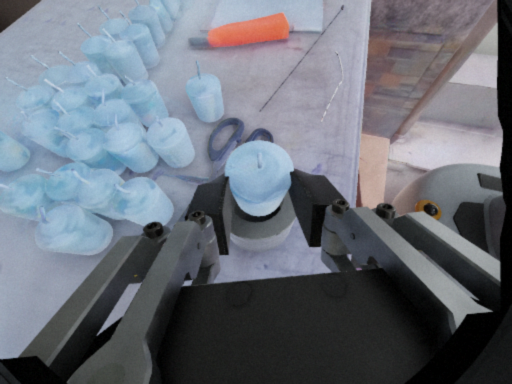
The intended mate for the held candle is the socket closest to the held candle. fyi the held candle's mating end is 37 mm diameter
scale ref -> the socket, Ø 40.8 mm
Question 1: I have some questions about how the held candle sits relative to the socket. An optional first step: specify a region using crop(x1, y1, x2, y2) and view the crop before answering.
crop(210, 110, 350, 250)
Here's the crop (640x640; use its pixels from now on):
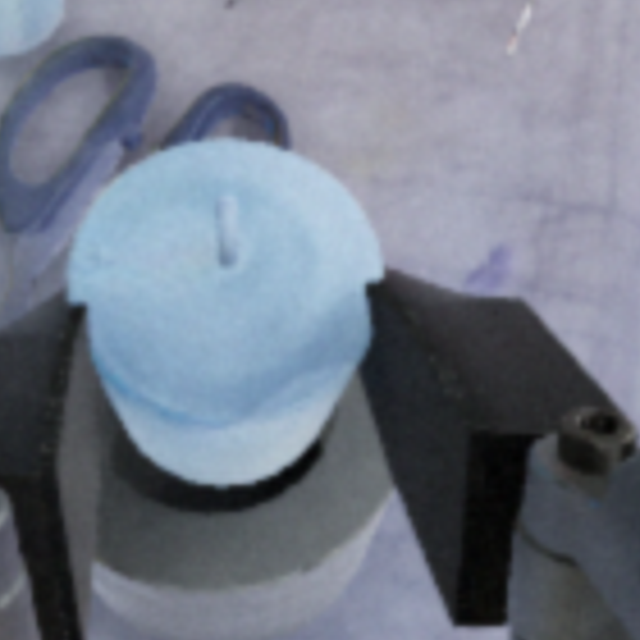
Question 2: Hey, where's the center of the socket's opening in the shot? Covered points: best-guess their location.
(212, 391)
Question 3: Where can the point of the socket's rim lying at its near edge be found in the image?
(218, 514)
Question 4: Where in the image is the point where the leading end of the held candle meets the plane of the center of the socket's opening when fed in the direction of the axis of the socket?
(223, 394)
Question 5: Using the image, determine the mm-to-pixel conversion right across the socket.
6.2
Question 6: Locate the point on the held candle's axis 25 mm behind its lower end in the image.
(224, 323)
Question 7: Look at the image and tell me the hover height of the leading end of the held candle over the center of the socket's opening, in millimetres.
3.6
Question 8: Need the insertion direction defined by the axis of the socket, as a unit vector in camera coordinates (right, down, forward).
[0.03, 0.42, 0.91]
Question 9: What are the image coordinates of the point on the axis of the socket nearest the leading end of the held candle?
(211, 382)
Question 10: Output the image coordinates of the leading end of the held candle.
(223, 385)
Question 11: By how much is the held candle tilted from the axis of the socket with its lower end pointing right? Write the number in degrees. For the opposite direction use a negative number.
-1
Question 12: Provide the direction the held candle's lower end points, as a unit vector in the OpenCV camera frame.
[0.01, 0.35, 0.94]
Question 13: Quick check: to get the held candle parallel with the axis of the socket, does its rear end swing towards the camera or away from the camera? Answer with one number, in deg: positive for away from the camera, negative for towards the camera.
+4
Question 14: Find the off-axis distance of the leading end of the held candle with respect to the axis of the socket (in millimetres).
1.9
